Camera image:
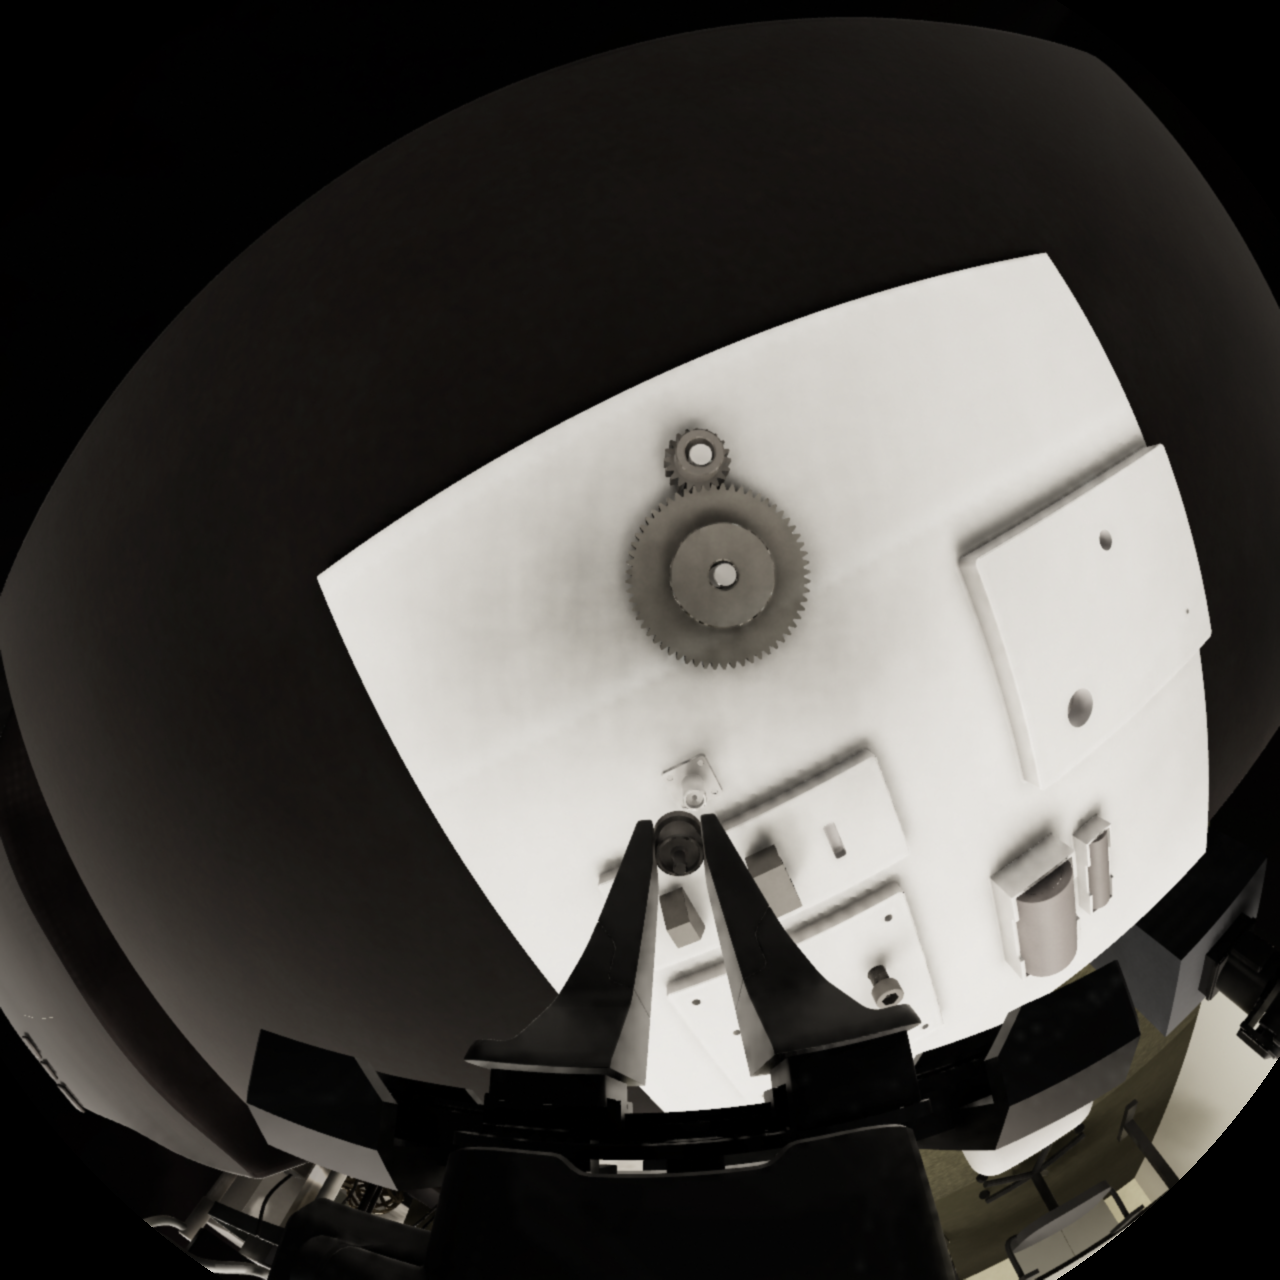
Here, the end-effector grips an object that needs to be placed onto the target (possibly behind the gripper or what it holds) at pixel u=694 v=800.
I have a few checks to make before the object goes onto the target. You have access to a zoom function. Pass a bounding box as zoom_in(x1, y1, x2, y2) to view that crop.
zoom_in(620, 770, 730, 880)
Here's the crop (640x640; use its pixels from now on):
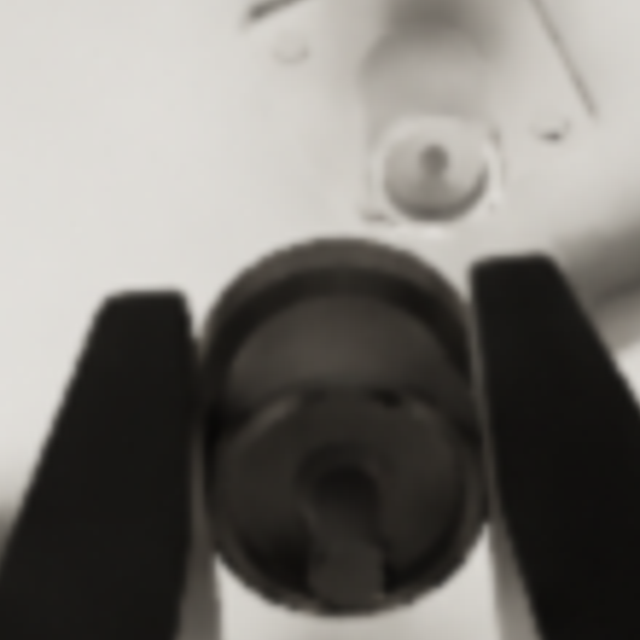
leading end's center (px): [338, 361]
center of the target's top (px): [435, 176]
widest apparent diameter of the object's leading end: 288 px
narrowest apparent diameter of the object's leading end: 250 px
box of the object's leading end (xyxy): [194, 233, 481, 484]
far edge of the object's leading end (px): [352, 484]
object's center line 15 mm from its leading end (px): [346, 502]
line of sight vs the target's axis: 23°
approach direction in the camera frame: [0.04, -0.09, 0.99]
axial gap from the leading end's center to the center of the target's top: 24.6 mm
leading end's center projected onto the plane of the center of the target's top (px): [326, 178]
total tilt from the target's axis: 0°
